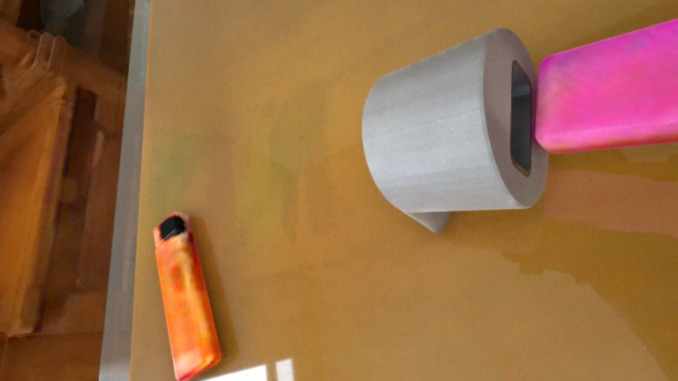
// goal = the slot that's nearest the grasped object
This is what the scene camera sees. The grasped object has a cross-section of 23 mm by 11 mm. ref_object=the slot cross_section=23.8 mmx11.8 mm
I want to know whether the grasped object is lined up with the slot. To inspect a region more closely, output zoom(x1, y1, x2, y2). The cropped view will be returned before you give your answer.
zoom(458, 10, 678, 230)
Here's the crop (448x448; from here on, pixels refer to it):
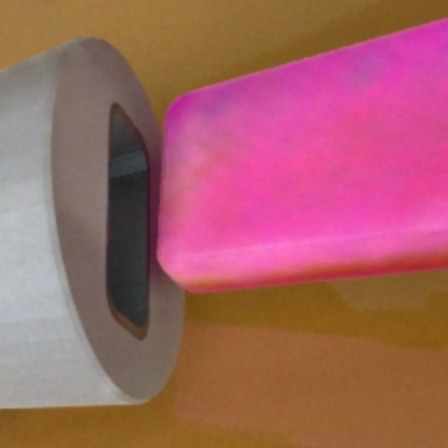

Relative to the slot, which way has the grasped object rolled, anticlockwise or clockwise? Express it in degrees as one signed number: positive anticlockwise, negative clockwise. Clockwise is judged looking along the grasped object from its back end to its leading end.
0.7

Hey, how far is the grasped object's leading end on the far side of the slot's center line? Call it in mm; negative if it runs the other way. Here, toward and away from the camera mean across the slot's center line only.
9

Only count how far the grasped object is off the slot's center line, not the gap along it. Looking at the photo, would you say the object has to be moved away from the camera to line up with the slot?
No

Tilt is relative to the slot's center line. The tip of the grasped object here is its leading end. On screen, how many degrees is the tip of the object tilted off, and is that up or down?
2.4°, up

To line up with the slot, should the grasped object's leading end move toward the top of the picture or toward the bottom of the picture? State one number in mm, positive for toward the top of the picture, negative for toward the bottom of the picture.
-2

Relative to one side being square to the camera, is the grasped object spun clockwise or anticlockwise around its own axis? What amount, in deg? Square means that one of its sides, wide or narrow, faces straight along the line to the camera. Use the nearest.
clockwise, 27.3 deg

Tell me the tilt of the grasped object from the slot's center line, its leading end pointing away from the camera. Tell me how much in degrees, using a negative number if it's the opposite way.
1.1
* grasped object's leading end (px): [168, 197]
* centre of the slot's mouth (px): [129, 221]
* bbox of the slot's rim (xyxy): [107, 104, 147, 335]
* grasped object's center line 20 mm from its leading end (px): [394, 155]
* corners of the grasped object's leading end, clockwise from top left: [159, 94], [185, 134], [177, 297], [149, 269]
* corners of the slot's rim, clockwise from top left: [111, 104], [147, 152], [146, 335], [107, 302]
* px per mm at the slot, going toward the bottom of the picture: 8.8
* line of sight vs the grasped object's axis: 74.7 deg
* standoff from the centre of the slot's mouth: 2 mm
